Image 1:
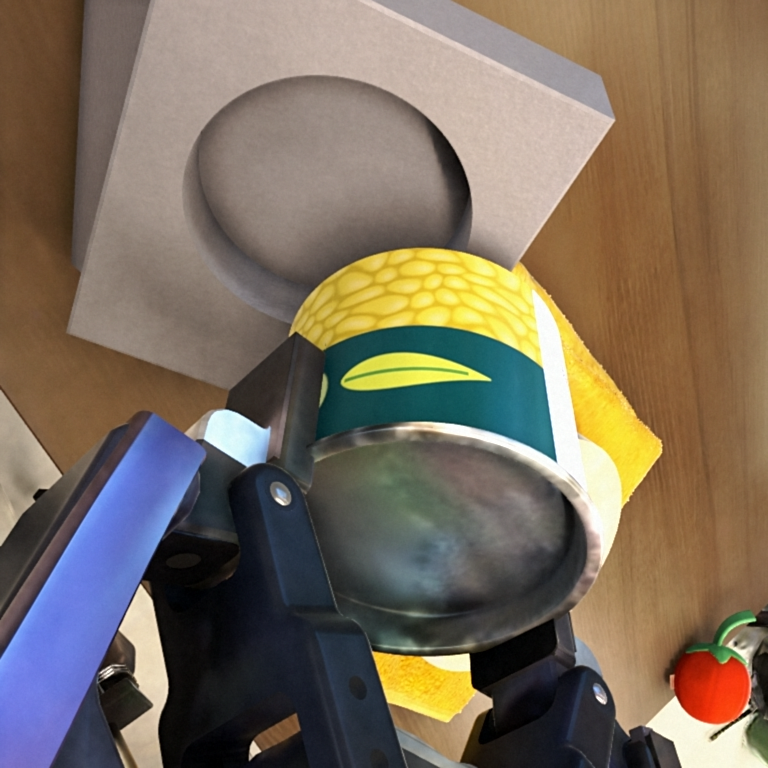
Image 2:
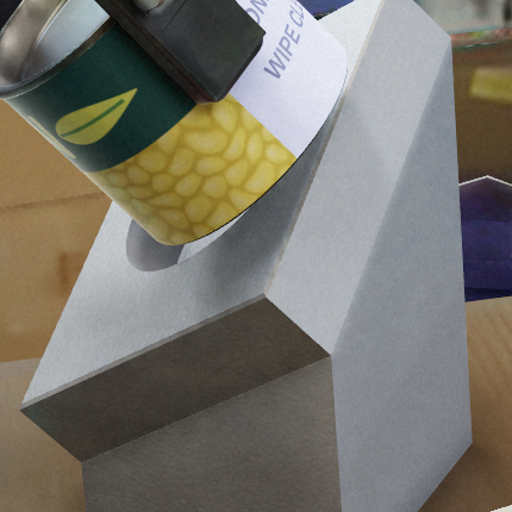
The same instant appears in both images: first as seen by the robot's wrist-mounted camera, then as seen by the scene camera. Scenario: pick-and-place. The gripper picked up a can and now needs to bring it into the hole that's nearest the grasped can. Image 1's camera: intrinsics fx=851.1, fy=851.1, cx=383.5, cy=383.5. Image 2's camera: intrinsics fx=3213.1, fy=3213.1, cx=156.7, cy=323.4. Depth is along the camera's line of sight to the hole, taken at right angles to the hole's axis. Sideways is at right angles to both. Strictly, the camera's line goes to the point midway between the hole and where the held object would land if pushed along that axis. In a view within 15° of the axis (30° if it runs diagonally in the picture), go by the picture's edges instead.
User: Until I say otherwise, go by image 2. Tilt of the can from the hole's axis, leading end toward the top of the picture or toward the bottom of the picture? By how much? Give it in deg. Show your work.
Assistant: Leading end at [249, 143]
10 mm back along its center line: [220, 115]
If it were straight, that would be at [219, 116]
The difference has a component of 0.6 px toward the top of the picture
At about 4.29 px/mm, that's 0.6 / 4.29 = 0.1 mm
Its tail end leans asin(0.1 / 10) = 1° that way, so its leading end points toward the bottom of the picture
=> 1 deg down

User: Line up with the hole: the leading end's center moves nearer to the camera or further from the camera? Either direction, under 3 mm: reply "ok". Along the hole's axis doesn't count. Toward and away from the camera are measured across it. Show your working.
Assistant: Image 2: leading end at [249, 143], hole at [218, 169]
Image 1: leading end at [423, 363], hole at [327, 217]
Let g be the gap along the axis, d the offset away from image 2's camera, and s the offset downward in image 2
s ≈ -9.7 mm
In image 2 it looks -1.2 mm out along the axis: 0.93 g + 0.37 d = -1.2
In image 1 it looks 27.9 mm out along the axis: 0.53 g - 0.71 d + 0.47 s = 27.9
Solving: g = 13.0 mm, d = -36.0 mm
=> Further

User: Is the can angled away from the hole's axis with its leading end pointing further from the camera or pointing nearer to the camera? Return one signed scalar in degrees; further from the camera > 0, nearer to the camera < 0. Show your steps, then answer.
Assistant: If it were straight, the can would be seen about 68° from end-on
It's seen about 70° from end-on
Its tail end leans 70 - 68 = 2° further from the camera, so its leading end points nearer to the camera
=> -2
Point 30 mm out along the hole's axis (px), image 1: [311, 298]
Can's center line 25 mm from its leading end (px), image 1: [421, 439]
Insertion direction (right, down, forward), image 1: [0.06, -0.67, 0.74]
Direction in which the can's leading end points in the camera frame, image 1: [0.05, -0.66, 0.75]
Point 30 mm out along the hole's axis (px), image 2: [133, 92]
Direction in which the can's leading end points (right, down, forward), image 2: [0.69, 0.63, 0.37]
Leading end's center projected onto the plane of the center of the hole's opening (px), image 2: [286, 178]
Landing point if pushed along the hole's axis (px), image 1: [424, 328]

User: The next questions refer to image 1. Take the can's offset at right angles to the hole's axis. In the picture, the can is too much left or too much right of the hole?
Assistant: Too much right

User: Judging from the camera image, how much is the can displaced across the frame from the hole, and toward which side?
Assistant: 25.0 mm toward the right
